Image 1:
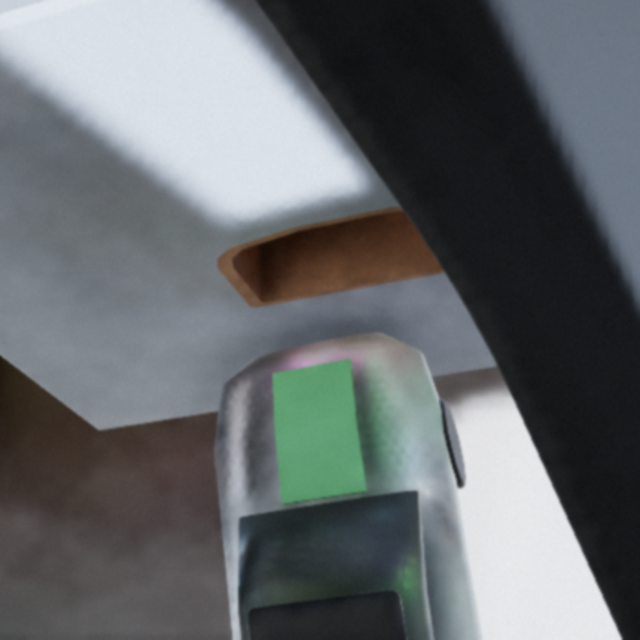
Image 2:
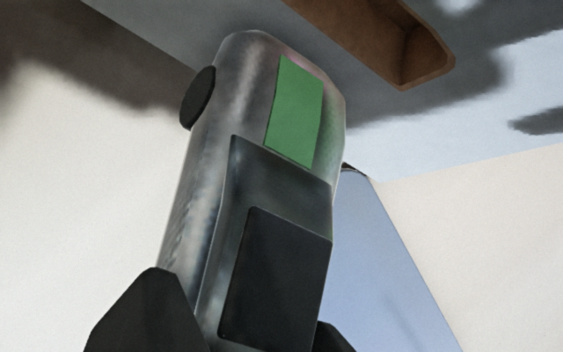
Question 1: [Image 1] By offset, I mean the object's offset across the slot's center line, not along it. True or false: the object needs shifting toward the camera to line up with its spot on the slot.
True

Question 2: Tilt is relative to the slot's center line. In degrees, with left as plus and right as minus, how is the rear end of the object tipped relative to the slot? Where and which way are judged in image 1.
-2°

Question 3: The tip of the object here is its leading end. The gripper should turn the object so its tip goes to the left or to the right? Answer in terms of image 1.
So the tip goes to the right.

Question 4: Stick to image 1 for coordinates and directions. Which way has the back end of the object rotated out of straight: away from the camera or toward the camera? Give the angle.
Away from the camera, 3°

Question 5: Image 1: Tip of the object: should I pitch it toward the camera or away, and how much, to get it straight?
Away, 3°

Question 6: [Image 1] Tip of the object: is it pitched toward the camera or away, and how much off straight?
Toward, 3°

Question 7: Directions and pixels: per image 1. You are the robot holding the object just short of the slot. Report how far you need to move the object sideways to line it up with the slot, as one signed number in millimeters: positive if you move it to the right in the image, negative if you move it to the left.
+5.4 mm

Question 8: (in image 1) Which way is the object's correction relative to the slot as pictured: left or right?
Right

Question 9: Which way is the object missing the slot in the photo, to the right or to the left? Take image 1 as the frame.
It's missing it to the left.
